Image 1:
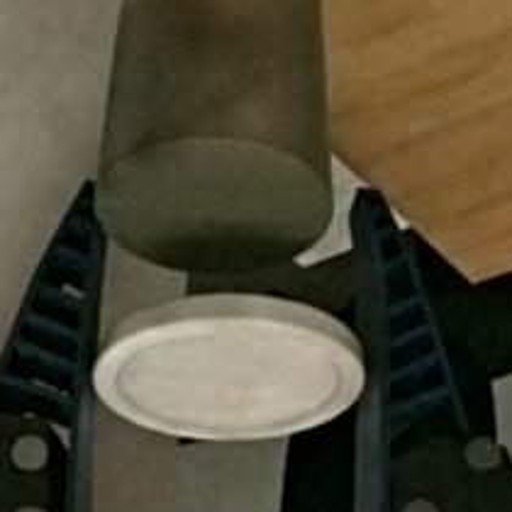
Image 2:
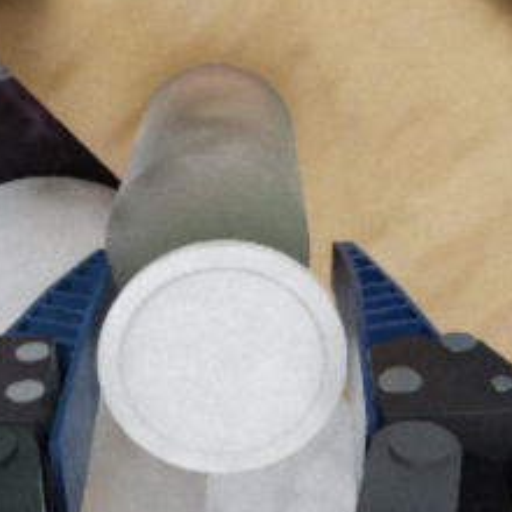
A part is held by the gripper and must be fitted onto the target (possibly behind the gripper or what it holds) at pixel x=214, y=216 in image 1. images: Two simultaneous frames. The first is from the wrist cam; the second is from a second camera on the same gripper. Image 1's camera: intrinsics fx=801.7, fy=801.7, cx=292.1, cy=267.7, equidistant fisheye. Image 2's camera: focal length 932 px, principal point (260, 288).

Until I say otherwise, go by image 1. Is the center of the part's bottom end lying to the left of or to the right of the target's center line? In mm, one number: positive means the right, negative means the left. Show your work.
Leading end at (229, 362), target at (214, 216)
Gap along the axis ≈ 20.8 mm
Pushed straight on, it lands at (230, 250)
Its miss has a component of 16.6 px to the right
Scale that way ≈ 6.04 px/mm
Offset = 16.6 / 6.04 = 2.7 mm
Final answer: 2.7
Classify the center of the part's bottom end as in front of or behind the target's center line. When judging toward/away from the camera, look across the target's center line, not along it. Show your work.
Image 1: leading end at (229, 362), target at (214, 216)
Image 2: leading end at (224, 354), target at (208, 252)
Let g be the gap along the axis, d the offset away from image 1's camera, and s the offset to the right in image 1
s ≈ 2.8 mm
In image 1 it looks 23.0 mm out along the axis: 0.83 g + 0.56 d - 0.01 s = 23.0
In image 2 it looks 17.3 mm out along the axis: 0.4 g + 0.91 d - 0.11 s = 17.3
Solving: g = 20.9 mm, d = 10.2 mm
Final answer: Behind
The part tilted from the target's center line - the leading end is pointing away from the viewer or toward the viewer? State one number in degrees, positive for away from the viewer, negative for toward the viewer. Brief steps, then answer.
If it were straight, the part would be seen about 66° from end-on
It's seen about 62° from end-on
Its back end leans 66 - 62 = 4° toward the viewer, so its leading end points away from the viewer
Final answer: 4
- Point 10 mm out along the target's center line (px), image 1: (212, 270)
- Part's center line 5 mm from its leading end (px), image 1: (229, 390)
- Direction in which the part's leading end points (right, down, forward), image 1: [-0.03, -0.83, 0.56]
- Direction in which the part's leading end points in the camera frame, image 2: [-0.02, -0.37, 0.93]
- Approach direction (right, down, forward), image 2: [-0.02, -0.43, 0.90]
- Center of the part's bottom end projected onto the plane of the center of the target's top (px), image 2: (225, 300)
